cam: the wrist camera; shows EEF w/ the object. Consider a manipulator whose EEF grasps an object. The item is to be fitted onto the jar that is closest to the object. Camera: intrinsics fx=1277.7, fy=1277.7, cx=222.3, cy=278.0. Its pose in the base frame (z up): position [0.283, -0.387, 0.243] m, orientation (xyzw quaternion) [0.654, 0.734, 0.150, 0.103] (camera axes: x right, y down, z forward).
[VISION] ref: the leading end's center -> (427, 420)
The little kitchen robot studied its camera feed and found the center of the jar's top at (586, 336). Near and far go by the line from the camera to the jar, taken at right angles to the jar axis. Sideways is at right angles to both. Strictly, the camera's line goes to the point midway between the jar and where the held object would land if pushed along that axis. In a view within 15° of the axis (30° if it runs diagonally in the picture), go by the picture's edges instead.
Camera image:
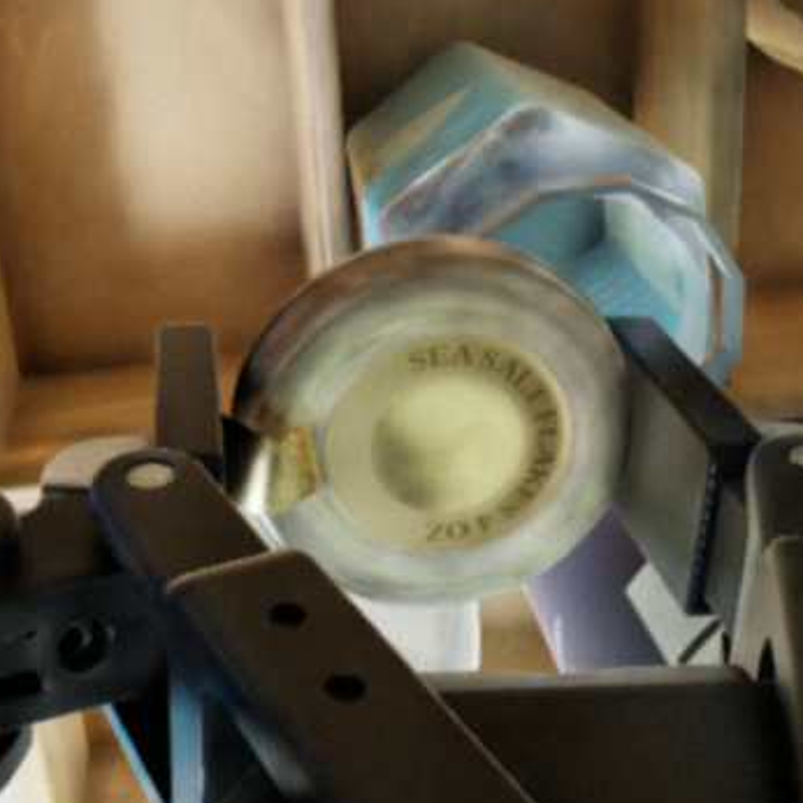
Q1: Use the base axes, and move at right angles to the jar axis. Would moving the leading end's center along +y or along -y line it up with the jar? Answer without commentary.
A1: +y

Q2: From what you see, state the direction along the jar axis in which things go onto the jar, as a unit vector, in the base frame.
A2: [0.00, 0.00, -1.00]

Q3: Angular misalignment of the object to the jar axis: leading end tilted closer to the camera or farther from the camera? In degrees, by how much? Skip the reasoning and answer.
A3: 1 degree closer

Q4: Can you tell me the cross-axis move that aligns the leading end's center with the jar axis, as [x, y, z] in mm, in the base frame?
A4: [-7.6, 23.9, 0.0]

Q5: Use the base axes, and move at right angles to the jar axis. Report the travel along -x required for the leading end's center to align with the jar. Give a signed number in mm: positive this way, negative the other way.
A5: 7.6

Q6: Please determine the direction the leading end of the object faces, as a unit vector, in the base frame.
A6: [-0.02, -0.01, -1.00]

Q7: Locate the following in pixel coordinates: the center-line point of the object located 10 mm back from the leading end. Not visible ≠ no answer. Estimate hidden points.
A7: (443, 460)

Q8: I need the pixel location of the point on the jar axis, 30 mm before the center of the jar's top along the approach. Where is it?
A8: (668, 440)

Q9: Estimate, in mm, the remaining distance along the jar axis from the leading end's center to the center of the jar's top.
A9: 14.8 mm

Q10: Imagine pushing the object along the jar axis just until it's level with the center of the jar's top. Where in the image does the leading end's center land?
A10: (406, 370)
